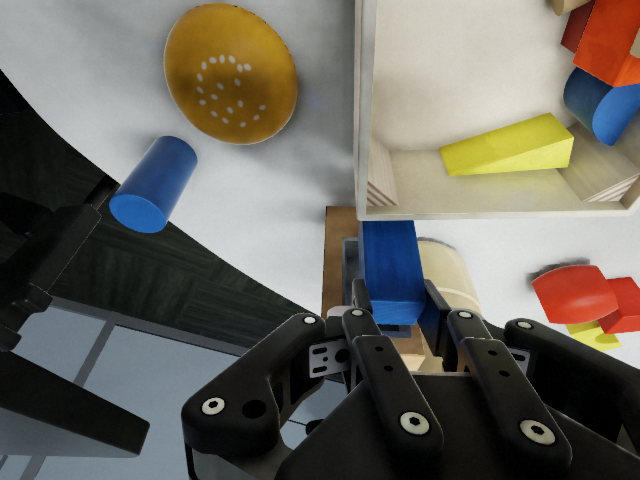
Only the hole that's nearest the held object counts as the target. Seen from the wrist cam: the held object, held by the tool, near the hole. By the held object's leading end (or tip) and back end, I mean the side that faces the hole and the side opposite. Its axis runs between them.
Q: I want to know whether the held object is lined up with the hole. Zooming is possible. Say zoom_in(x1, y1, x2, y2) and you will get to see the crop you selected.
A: zoom_in(330, 210, 520, 400)
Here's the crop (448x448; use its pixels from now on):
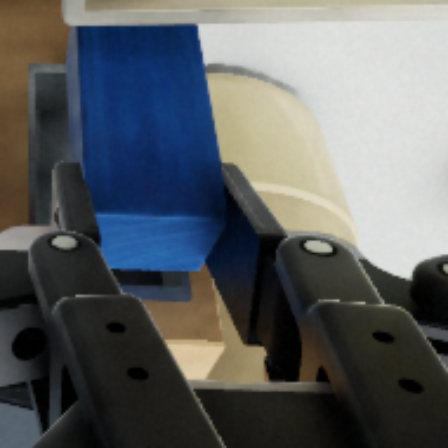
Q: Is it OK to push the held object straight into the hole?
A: No. Tilt the held object's back end 7° away from the camera, pivoting on its leading end. Move the held object 6 mm left and 2 mm toward the camera. Then push it straight in.
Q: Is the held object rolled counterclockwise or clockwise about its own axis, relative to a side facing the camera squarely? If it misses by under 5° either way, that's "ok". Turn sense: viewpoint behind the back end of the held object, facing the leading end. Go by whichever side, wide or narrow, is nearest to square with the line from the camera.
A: Counterclockwise
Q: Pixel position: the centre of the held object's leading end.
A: (126, 155)
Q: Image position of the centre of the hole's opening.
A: (100, 167)
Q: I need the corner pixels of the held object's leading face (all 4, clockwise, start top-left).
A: (65, 59), (170, 61), (200, 273), (73, 269)
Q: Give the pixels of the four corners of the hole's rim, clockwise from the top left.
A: (34, 71), (150, 76), (183, 287), (36, 280)
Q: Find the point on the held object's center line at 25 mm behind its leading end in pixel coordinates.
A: (142, 101)
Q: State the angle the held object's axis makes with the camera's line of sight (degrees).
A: 31°
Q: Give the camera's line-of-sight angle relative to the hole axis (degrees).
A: 36°
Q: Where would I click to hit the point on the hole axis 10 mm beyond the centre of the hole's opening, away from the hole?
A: (105, 143)
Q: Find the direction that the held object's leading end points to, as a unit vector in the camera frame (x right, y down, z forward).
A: [0.02, 0.58, 0.81]
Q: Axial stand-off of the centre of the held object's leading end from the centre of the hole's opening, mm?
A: 4 mm
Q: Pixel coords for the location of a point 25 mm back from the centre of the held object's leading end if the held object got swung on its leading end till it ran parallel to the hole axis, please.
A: (143, 91)
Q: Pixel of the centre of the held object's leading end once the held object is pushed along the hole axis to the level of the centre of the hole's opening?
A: (124, 165)
